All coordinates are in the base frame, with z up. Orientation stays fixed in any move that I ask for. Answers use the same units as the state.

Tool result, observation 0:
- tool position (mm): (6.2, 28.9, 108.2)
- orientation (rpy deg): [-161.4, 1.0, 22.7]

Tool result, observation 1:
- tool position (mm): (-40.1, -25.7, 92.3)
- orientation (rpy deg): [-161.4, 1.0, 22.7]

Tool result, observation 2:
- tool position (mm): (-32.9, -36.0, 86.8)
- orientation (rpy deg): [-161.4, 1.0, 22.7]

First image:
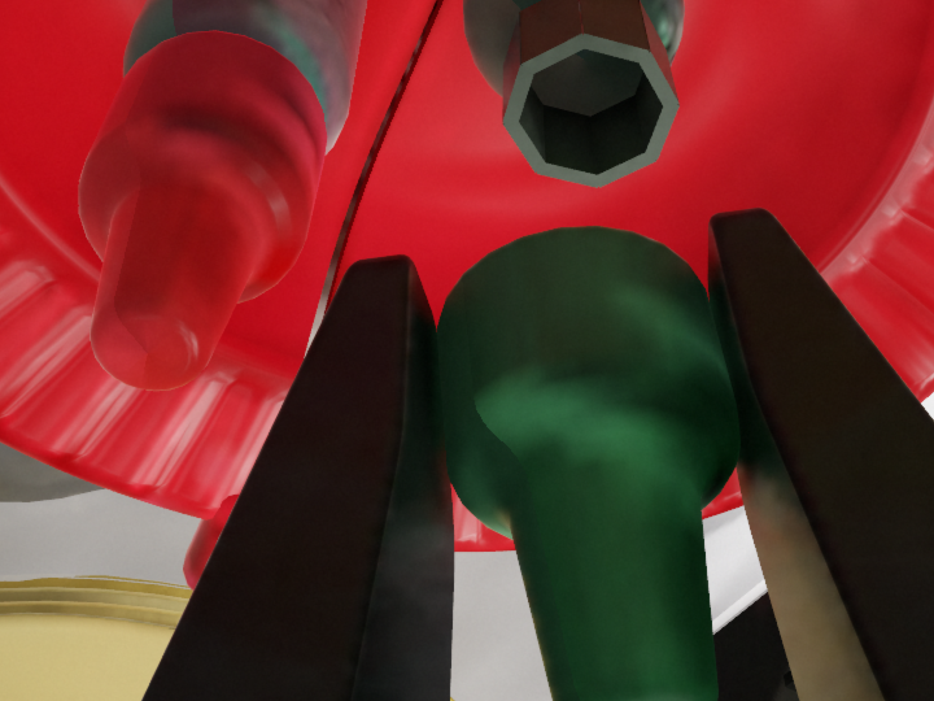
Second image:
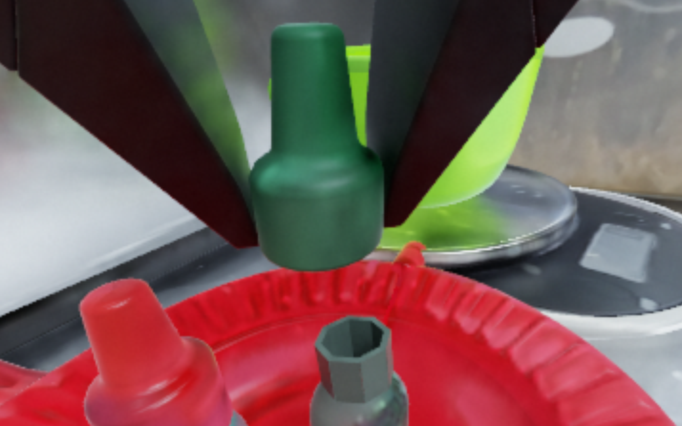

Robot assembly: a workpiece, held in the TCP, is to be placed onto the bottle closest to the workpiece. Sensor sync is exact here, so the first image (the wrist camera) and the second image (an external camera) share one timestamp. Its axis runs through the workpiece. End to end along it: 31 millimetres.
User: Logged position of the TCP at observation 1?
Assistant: (-40.1, -25.7, 92.3)
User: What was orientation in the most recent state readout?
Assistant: [-161.4, 1.0, 22.7]
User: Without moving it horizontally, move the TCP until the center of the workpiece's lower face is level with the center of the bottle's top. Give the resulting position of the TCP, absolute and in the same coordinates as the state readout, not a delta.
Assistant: (-32.9, -36.0, 62.8)
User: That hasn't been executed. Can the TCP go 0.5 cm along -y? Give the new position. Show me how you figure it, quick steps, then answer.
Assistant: Now at (-32.9, -36.0, 86.8)
Move by (0.0, -5.0, 0.0)
x: -32.9 + 0.0 = -32.9
y: -36.0 - 5.0 = -41.0
z: 86.8 + 0.0 = 86.8
Answer: (-32.9, -41.0, 86.8)
